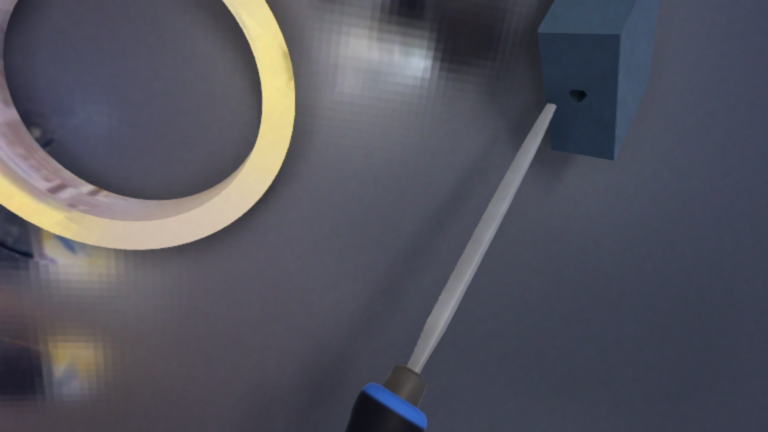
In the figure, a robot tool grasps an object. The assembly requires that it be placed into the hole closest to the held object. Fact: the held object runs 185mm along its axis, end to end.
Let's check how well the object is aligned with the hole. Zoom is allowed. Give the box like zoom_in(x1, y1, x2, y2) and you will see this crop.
zoom_in(470, 40, 600, 170)
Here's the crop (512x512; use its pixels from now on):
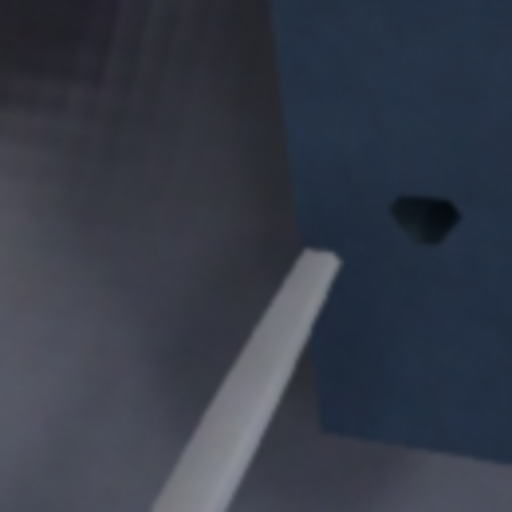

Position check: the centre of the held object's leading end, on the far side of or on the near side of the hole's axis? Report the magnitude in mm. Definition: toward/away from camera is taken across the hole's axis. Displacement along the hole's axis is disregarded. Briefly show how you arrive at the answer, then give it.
Leading end at [318, 261], hole at [425, 221]
Gap along the axis ≈ 4.9 mm
Pushed straight in, it lands at [341, 218]
Its miss has a component of 28.1 px to the far side
Scale that way ≈ 8.98 px/mm
Offset = 28.1 / 8.98 = 3.1 mm
=> Far side, 3.1 mm

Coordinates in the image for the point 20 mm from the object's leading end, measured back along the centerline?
[222, 446]

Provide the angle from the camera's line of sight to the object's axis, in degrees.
49 degrees

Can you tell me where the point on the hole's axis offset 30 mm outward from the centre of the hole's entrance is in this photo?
[280, 508]

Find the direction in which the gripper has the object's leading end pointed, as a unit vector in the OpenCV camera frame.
[0.50, -0.80, 0.32]

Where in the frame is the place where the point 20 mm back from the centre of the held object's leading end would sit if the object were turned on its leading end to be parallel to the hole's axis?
[221, 446]
